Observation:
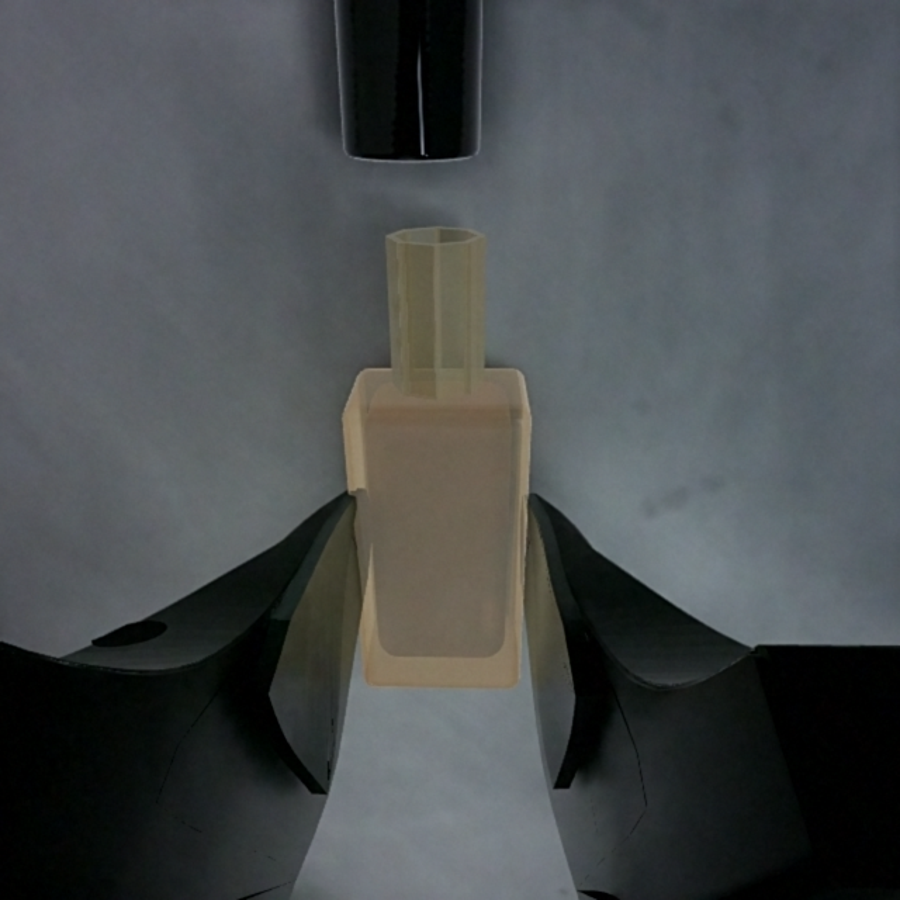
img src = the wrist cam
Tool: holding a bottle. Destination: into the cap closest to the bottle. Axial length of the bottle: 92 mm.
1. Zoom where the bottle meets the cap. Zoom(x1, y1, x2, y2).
zoom(180, 90, 680, 590)
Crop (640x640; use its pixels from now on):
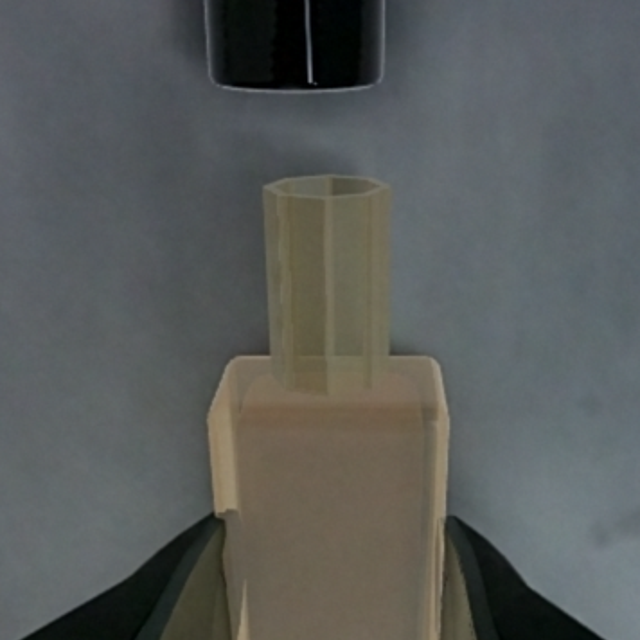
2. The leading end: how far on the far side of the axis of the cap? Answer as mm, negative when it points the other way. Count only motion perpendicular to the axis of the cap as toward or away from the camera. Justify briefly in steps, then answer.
Leading end at (326, 186), cap at (296, 84)
Gap along the axis ≈ 12.5 mm
Pushed straight in, it lands at (326, 83)
Its miss has a component of 0.3 px farther from the camera
Scale that way ≈ 0.8 px/mm
Offset = 0.3 / 0.8 = 0.4 mm
=> 0.4
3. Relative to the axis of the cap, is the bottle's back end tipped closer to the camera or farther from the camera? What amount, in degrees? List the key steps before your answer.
Leading end at (326, 186)
50 mm back along its center line: (332, 517)
If it were straight, that would be at (329, 515)
The difference has a component of 1.7 px closer to the camera
At about 3.29 px/mm, that's 1.7 / 3.29 = 0.5 mm
Its back end leans asin(0.5 / 50) = 1° that way, so its leading end points farther from the camera
=> Closer, 1°
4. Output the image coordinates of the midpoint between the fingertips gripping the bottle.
(333, 498)
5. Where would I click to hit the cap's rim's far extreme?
(297, 77)
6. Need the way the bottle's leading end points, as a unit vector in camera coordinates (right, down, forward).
[-0.01, -0.89, -0.45]
